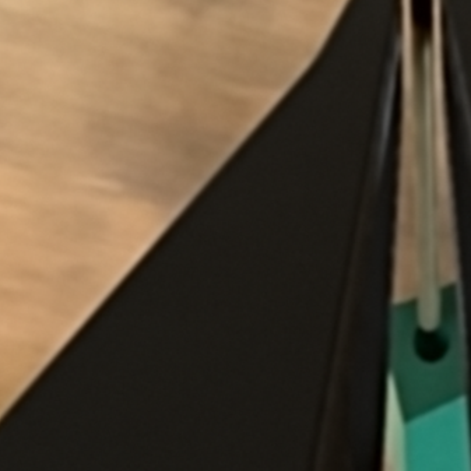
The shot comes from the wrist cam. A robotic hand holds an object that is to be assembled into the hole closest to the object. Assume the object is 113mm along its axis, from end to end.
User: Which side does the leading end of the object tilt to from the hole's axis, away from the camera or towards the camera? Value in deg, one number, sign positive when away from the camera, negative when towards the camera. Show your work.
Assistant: Leading end at [429, 320]
50 mm back along its center line: [423, 85]
If it were straight, that would be at [425, 95]
The difference has a component of 10.1 px away from the camera
At about 4.63 px/mm, that's 10.1 / 4.63 = 2.2 mm
Its back end leans asin(2.2 / 50) = 3° that way, so its leading end points towards the camera
So: -3

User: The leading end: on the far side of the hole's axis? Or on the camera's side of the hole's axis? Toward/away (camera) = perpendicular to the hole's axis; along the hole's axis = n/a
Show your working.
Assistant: Leading end at [429, 320], hole at [431, 340]
Gap along the axis ≈ 2.5 mm
Pushed straight in, it lands at [429, 330]
Its miss has a component of 10.1 px away from the camera
Scale that way ≈ 6.09 px/mm
Offset = 10.1 / 6.09 = 1.7 mm
So: far side

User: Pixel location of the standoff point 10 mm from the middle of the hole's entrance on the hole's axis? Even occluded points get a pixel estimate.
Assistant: [431, 299]

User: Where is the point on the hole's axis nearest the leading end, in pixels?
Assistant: [431, 330]
